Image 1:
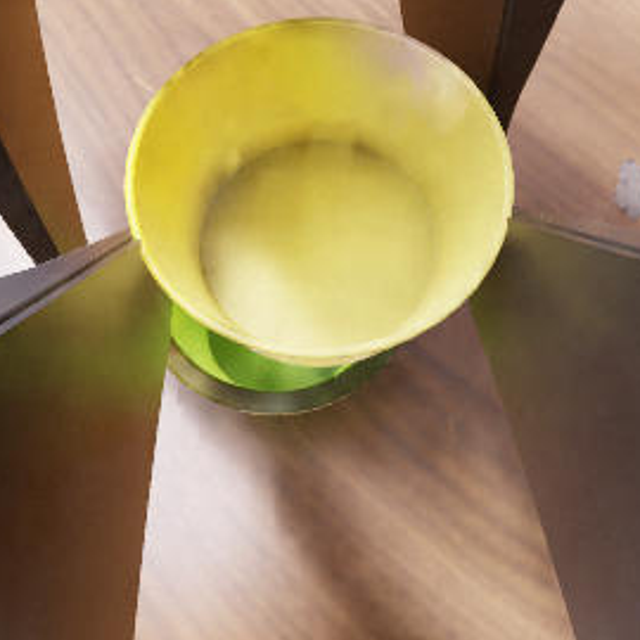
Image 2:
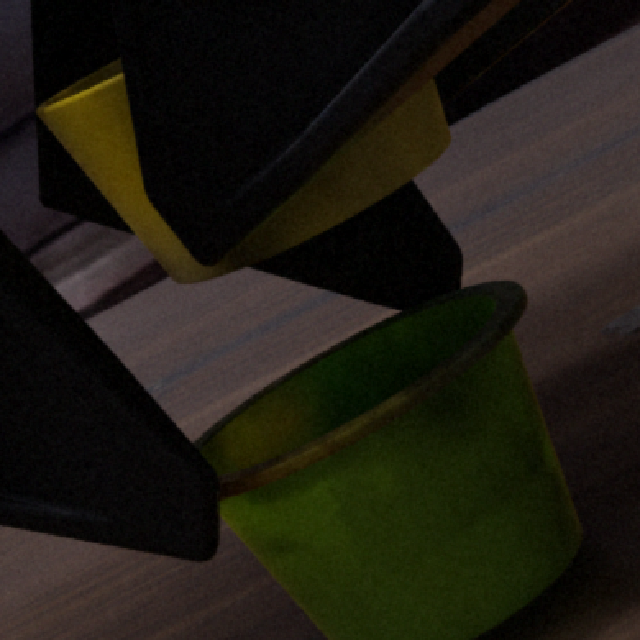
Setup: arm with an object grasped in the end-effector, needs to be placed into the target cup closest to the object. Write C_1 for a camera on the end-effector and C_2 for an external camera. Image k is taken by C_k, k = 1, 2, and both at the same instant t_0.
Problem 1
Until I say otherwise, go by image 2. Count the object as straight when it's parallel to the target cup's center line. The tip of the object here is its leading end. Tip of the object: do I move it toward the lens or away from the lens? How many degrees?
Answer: Toward the lens, 3°
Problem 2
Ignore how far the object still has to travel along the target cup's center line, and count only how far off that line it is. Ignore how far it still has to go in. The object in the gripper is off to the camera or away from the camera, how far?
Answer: Away from the camera, 3.0 mm.
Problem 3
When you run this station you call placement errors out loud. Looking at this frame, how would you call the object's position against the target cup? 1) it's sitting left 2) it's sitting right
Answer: 2
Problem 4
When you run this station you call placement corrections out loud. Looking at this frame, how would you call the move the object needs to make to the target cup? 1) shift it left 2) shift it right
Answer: 1
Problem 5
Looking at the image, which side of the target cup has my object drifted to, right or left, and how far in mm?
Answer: Right, 8.3 mm
